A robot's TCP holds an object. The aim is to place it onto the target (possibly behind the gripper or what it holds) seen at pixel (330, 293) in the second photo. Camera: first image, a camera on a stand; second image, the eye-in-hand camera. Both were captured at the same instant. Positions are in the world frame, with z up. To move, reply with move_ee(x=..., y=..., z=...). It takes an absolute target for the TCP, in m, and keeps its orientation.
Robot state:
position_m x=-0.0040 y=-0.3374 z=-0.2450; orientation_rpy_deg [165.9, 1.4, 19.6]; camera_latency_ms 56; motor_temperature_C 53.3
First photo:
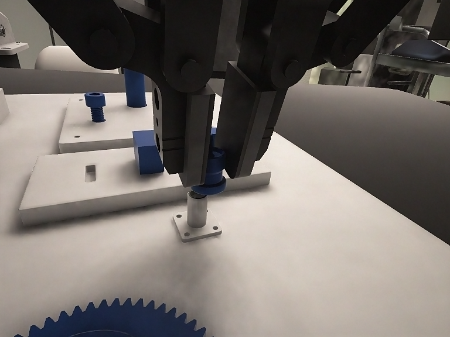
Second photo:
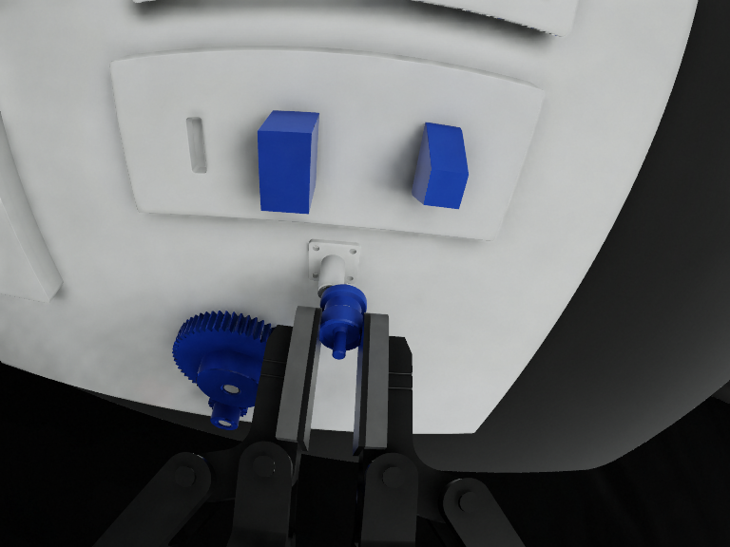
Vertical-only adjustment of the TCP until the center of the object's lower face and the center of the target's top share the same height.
move_ee(x=-0.0040, y=-0.3374, z=-0.2476)
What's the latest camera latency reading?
56 ms
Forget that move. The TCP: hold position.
move_ee(x=-0.0040, y=-0.3374, z=-0.2450)
